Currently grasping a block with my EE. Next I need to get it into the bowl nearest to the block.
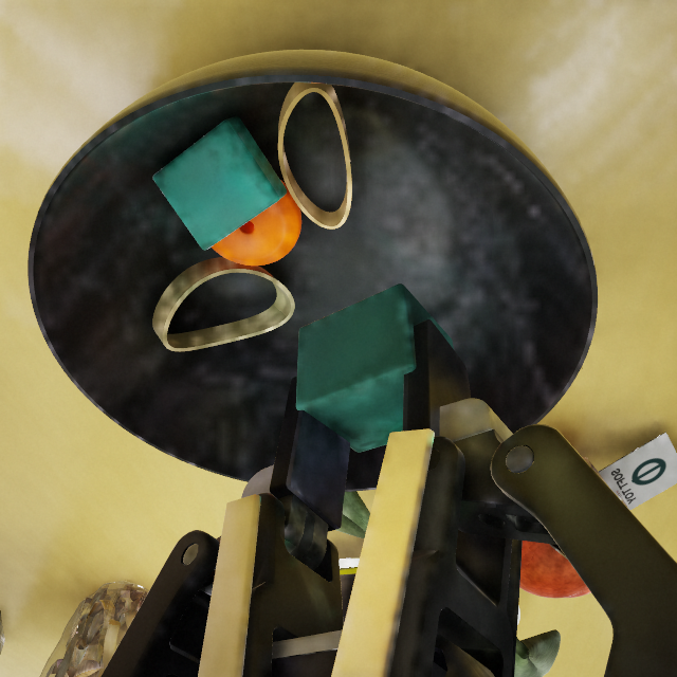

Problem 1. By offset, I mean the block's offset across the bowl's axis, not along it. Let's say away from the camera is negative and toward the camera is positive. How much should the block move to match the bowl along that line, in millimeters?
-12.4 mm
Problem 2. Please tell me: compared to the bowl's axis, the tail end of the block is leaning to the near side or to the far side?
far side
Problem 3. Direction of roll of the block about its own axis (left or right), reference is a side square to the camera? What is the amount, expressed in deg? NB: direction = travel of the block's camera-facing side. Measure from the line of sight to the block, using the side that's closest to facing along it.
33° left
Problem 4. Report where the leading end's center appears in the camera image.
(375, 332)
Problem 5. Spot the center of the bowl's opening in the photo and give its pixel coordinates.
(310, 348)
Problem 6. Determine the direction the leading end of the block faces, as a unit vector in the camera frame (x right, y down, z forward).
[0.03, -0.80, 0.60]
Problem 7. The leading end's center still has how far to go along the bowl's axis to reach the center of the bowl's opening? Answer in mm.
4.2 mm
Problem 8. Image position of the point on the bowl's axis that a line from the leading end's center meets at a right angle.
(309, 357)
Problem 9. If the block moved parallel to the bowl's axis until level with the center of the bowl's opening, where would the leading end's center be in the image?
(375, 322)
